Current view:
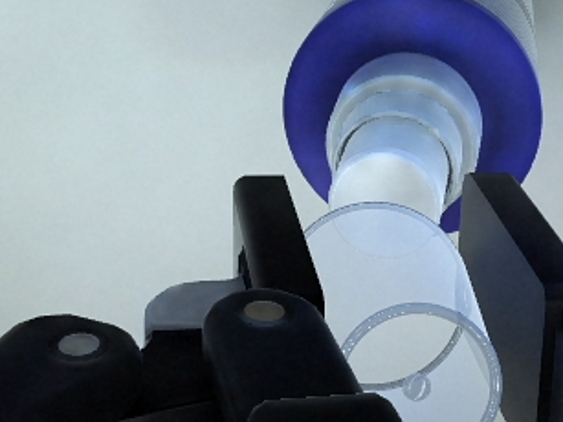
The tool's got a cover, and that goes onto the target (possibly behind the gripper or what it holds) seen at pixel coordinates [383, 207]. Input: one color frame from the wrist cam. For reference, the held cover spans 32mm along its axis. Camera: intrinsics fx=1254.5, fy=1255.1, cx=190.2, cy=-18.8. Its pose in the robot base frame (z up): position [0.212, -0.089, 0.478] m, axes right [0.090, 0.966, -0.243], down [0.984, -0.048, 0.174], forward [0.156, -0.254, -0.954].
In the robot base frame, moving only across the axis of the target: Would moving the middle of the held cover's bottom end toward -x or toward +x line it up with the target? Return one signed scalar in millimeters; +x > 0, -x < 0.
-2.1
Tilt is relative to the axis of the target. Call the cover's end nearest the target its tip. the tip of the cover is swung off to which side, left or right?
left
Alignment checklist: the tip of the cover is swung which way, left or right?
left
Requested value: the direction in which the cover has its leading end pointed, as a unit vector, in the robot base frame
[0.09, -0.26, -0.96]
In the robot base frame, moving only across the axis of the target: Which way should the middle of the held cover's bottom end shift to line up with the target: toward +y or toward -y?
-y
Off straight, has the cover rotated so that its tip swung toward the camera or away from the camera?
Away from the camera
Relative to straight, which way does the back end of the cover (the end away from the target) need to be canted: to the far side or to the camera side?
Far side
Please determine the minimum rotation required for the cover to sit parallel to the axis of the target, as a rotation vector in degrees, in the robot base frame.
[15, 5, 0]
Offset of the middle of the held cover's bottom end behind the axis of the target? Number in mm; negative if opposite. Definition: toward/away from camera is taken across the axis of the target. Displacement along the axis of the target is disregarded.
1.7
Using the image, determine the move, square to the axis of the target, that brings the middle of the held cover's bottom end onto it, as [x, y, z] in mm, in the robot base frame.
[-2.1, -1.1, 0.0]
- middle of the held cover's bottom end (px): (372, 295)
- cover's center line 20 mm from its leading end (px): (398, 349)
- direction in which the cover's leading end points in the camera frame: [-0.01, -0.07, 1.00]
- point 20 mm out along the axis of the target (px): (369, 256)
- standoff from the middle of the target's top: 28.3 mm
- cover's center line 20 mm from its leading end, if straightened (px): (355, 365)
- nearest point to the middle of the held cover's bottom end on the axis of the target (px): (363, 280)
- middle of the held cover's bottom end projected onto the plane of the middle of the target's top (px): (391, 220)
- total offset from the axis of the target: 2.4 mm
